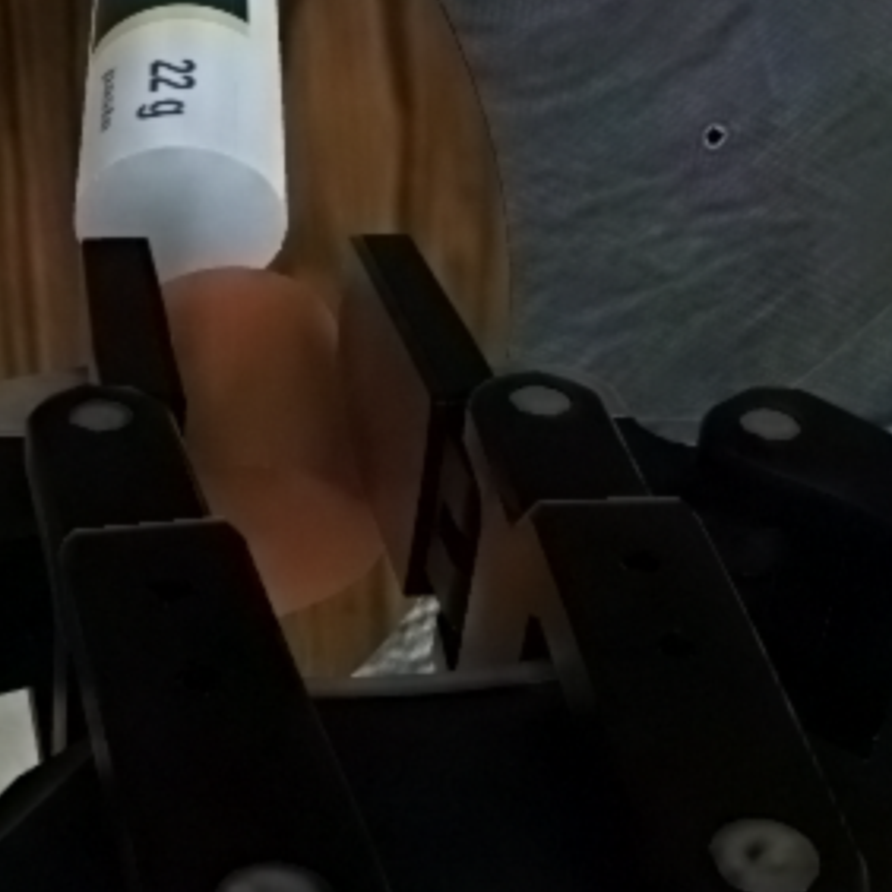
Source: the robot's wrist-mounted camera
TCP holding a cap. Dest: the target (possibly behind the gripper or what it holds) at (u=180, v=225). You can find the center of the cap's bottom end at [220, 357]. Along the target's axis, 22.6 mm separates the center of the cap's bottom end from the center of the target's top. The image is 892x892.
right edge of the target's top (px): [287, 226]
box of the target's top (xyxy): [75, 147, 287, 298]
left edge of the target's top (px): [73, 223]
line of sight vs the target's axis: 44.7 degrees
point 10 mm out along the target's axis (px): [178, 283]
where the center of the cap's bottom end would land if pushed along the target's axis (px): [222, 220]
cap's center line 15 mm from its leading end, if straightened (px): [219, 460]
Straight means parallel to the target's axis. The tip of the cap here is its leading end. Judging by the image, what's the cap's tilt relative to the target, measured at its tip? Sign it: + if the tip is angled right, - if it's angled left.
-7.0°
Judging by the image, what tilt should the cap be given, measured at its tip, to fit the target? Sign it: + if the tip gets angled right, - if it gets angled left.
7.0°
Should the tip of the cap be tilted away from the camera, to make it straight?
No
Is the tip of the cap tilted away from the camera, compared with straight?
Yes
